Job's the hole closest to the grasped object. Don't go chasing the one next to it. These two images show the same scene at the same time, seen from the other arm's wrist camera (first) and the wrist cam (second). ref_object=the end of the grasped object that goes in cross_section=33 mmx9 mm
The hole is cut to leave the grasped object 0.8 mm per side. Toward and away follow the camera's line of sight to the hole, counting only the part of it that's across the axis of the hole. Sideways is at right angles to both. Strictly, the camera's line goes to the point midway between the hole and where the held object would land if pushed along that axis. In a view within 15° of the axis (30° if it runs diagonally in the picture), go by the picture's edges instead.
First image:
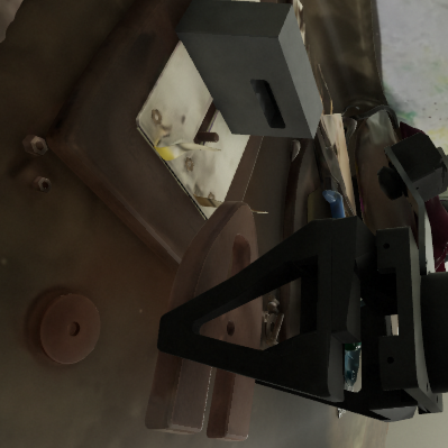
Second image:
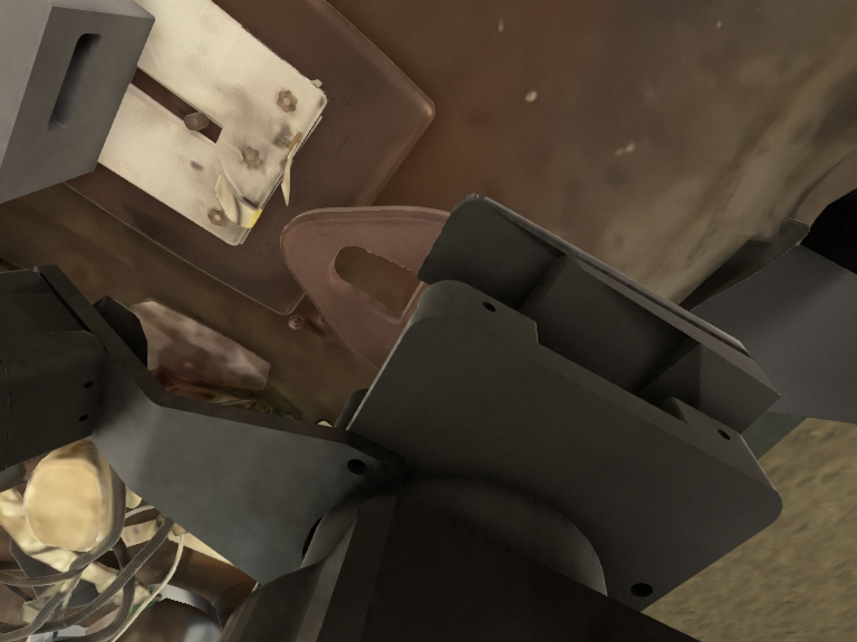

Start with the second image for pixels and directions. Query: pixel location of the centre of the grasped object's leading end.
(284, 229)

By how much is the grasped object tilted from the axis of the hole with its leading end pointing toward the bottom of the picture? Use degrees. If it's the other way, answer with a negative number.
7

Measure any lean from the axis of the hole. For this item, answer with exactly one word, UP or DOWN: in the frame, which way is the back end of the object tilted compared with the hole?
UP

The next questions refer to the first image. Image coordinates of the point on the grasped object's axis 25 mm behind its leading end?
(233, 247)

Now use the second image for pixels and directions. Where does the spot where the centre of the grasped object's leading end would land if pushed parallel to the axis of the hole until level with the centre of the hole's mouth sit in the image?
(65, 81)

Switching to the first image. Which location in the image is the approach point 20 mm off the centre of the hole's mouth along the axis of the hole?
(259, 128)

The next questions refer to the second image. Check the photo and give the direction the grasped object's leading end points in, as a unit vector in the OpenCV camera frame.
[-0.87, -0.46, -0.17]

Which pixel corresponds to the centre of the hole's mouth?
(73, 84)

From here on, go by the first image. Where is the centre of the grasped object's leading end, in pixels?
(240, 204)

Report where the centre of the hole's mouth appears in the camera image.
(268, 105)

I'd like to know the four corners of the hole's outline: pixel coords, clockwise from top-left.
(248, 78), (267, 79), (286, 128), (270, 127)

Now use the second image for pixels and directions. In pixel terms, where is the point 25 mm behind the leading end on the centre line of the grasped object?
(348, 263)

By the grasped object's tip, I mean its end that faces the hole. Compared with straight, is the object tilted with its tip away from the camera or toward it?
It's tilted with its tip away from the camera.

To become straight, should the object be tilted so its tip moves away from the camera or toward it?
It should be tilted so its tip moves toward the camera.

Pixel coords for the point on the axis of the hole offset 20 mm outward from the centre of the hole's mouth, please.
(135, 126)

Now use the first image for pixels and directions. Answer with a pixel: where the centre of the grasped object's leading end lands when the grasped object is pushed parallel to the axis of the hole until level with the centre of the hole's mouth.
(276, 107)

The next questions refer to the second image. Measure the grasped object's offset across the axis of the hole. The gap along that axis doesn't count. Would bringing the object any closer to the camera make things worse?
Yes

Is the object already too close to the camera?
Yes

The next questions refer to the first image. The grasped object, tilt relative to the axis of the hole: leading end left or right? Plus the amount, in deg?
9° left

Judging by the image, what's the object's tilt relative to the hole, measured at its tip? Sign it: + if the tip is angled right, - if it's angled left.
-9°

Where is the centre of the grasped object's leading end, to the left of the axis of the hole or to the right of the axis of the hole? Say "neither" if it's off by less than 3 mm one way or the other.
Right

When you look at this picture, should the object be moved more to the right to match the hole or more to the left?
left
